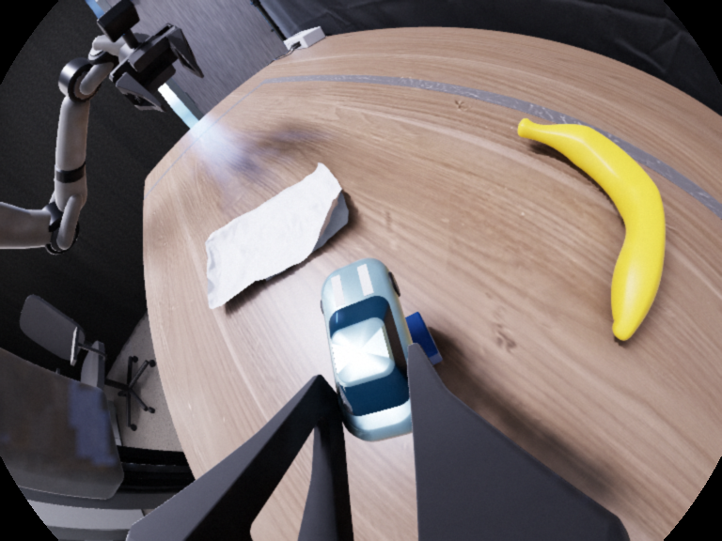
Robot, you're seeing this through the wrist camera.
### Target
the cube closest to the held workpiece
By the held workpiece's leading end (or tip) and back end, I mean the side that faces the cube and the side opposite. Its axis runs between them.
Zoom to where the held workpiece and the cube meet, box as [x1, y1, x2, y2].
[290, 250, 490, 450]
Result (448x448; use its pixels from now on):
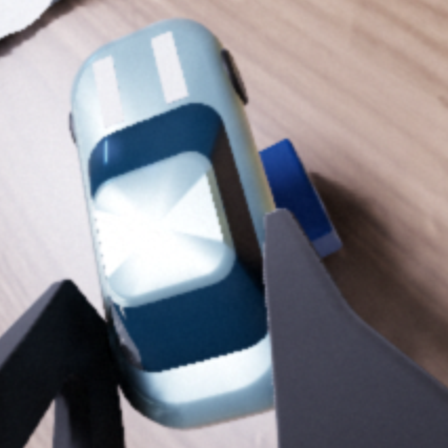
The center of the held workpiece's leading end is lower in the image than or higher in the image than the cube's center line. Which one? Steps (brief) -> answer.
Leading end at (192, 218), cube at (260, 206)
Gap along the axis ≈ 33.6 mm
Pushed straight on, it lands at (240, 249)
Its miss has a component of 41.3 px down in the image
Scale that way ≈ 4.24 px/mm
Offset = 41.3 / 4.24 = 9.7 mm
Answer: Lower
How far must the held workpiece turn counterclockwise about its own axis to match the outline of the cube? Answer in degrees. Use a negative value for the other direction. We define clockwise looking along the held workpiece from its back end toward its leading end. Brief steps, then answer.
Across its leading end, its midline runs from (111, 245) to (278, 188)
Matched to the cube, that would run from (113, 254) to (274, 179)
So it's rolled about 7° clockwise
Answer: +7
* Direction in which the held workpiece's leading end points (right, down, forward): [0.37, 0.49, 0.79]
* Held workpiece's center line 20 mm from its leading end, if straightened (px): (149, 190)
